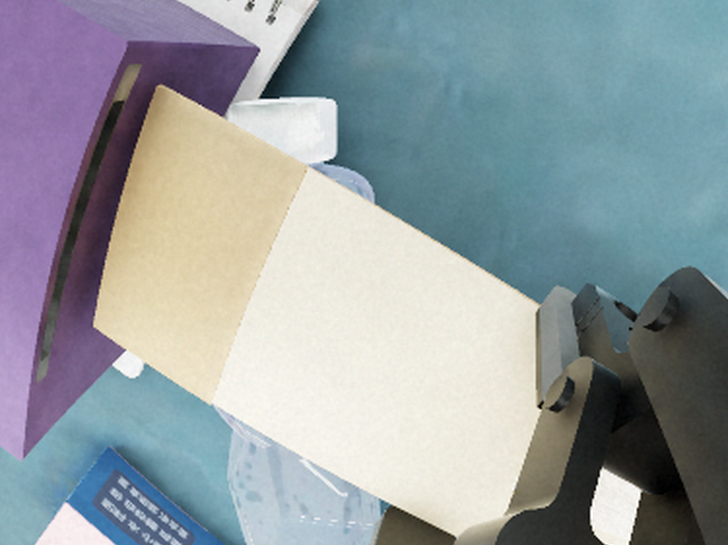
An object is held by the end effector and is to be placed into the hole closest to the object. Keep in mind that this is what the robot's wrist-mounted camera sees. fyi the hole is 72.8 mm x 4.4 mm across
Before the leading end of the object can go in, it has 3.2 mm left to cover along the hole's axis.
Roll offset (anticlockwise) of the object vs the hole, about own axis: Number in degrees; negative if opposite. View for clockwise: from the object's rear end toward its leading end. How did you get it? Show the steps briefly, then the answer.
Across its leading end, its midline runs from (92, 323) to (159, 84)
Matched to the hole, that would run from (88, 325) to (163, 84)
So it's rolled about 3° anticlockwise
So: +3
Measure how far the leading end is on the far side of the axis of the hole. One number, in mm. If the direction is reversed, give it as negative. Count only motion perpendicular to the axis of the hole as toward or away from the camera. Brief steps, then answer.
Leading end at (116, 216), hole at (69, 245)
Gap along the axis ≈ 3.2 mm
Pushed straight in, it lands at (106, 210)
Its miss has a component of 12.8 px further from the camera
Scale that way ≈ 1.66 px/mm
Offset = 12.8 / 1.66 = 7.7 mm
So: +7.7
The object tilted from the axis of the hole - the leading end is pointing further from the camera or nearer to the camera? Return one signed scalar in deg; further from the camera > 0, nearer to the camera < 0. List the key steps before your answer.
If it were straight, the object would be seen about 67° from end-on
It's seen about 61° from end-on
Its rear end leans 67 - 61 = 6° nearer to the camera, so its leading end points further from the camera
So: +6
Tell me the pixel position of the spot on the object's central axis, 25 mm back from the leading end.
(191, 266)
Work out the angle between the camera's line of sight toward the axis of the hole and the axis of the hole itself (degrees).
64
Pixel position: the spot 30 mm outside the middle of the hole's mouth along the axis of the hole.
(165, 312)
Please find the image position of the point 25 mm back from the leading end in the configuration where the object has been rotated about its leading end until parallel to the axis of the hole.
(193, 268)
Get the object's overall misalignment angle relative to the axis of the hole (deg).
5
